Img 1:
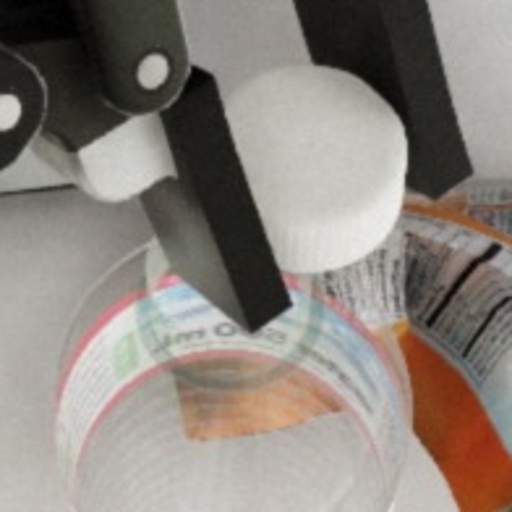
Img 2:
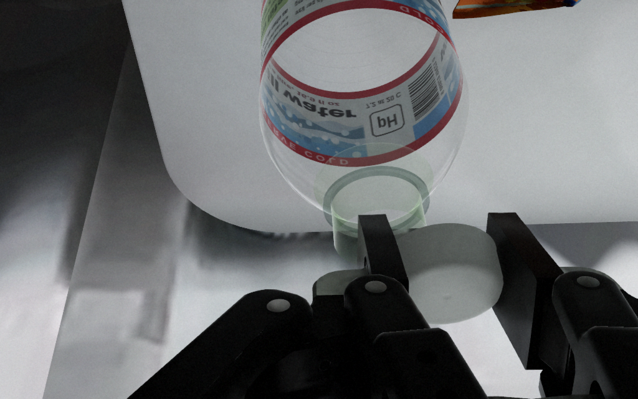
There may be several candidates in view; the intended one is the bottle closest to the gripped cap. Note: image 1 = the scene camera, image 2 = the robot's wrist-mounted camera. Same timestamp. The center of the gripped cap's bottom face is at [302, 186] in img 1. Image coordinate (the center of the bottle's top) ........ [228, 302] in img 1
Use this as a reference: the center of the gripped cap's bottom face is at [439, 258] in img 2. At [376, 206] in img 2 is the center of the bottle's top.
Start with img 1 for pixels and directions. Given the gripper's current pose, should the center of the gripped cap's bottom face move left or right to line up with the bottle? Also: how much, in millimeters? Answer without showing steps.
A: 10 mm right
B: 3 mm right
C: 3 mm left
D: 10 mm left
D
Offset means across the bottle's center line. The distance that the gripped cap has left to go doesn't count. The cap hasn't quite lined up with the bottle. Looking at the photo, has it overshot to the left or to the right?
It has overshot to the right.
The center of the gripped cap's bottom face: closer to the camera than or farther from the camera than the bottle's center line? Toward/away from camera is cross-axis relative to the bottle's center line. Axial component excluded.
farther
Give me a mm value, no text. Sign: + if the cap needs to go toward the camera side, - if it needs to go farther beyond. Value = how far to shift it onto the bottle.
10
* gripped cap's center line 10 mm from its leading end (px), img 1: [305, 146]
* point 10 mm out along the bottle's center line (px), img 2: [380, 236]
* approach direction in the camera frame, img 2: [-0.04, -0.75, 0.65]
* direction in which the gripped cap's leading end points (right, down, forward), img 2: [-0.03, -0.75, 0.66]
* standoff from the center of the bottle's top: 18 mm
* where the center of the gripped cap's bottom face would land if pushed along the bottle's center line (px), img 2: [428, 203]
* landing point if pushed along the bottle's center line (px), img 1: [297, 248]
